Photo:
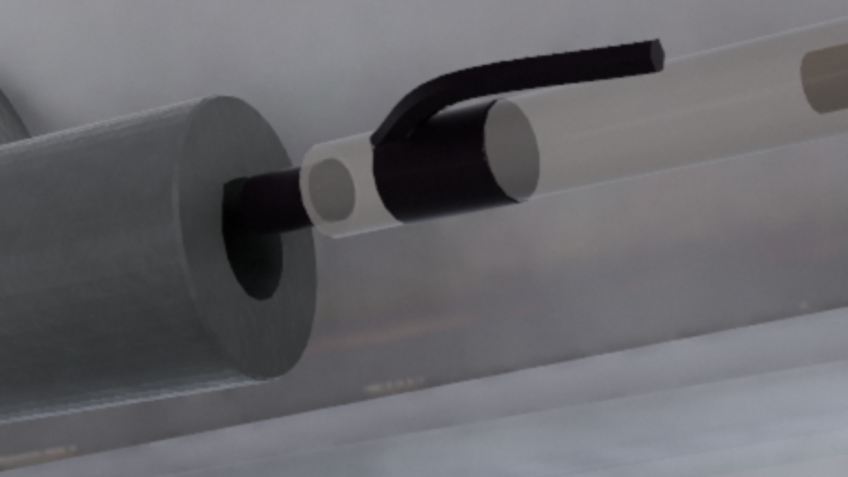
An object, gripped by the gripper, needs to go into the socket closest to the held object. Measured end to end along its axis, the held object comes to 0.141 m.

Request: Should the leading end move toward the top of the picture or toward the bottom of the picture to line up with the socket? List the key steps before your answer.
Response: Leading end at [258, 206], socket at [251, 235]
Gap along the axis ≈ 3.3 mm
Pushed straight in, it lands at [233, 211]
Its miss has a component of 27.2 px toward the top of the picture
Scale that way ≈ 8.63 px/mm
Offset = 27.2 / 8.63 = 3.2 mm
Answer: down
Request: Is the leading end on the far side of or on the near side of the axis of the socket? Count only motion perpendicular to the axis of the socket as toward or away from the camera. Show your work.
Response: Leading end at [258, 206], socket at [251, 235]
Gap along the axis ≈ 3.3 mm
Pushed straight in, it lands at [233, 211]
Its miss has a component of 12.7 px to the near side
Scale that way ≈ 3.9 px/mm
Offset = 12.7 / 3.9 = 3.3 mm
Answer: near side
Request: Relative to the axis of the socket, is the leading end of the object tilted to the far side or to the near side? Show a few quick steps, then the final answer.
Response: If it were straight, the object would be seen about 64° from end-on
It's seen about 53° from end-on
Its back end leans 64 - 53 = 11° to the near side, so its leading end points to the far side
Answer: far side
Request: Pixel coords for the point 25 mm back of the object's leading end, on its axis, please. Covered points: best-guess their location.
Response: [441, 166]
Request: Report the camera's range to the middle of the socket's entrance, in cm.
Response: 23.2 cm
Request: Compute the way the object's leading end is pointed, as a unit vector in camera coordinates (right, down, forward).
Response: [-0.75, 0.18, 0.64]
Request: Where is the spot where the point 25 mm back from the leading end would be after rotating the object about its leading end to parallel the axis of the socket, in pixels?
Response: [461, 164]
